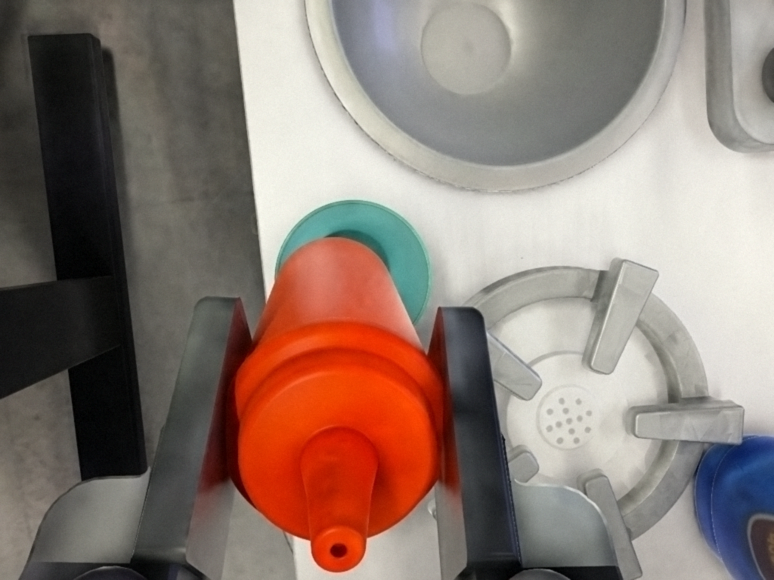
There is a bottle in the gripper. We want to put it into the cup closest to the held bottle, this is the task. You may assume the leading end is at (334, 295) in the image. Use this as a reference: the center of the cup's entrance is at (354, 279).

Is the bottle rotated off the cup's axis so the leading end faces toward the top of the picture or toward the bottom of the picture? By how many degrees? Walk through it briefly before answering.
Leading end at (334, 295)
50 mm back along its center line: (336, 353)
If it were straight, that would be at (334, 313)
The difference has a component of 39.7 px toward the bottom of the picture
At about 4.74 px/mm, that's 39.7 / 4.74 = 8.4 mm
Its rear end leans asin(8.4 / 50) = 10° that way, so its leading end points toward the top of the picture
Answer: up, 10°

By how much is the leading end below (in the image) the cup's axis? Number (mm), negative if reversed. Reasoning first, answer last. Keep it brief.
Leading end at (334, 295), cup at (354, 279)
Gap along the axis ≈ 7.2 mm
Pushed straight in, it lands at (334, 293)
Its miss has a component of 14.0 px toward the bottom of the picture
Scale that way ≈ 3.23 px/mm
Offset = 14.0 / 3.23 = 4.3 mm
Answer: +4.3

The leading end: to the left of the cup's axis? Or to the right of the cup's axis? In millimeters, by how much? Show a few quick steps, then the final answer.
Leading end at (334, 295), cup at (354, 279)
Gap along the axis ≈ 7.2 mm
Pushed straight in, it lands at (334, 293)
Its miss has a component of 20.0 px to the left
Scale that way ≈ 3.24 px/mm
Offset = 20.0 / 3.24 = 6.2 mm
Answer: left, 6.2 mm

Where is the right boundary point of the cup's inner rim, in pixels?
(428, 278)

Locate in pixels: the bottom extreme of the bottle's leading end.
(334, 350)

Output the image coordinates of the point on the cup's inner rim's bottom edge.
(354, 353)

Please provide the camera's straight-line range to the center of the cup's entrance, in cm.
17.5 cm

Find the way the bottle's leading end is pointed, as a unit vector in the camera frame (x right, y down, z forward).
[-0.10, -0.24, 0.97]

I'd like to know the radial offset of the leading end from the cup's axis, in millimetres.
7.5 mm
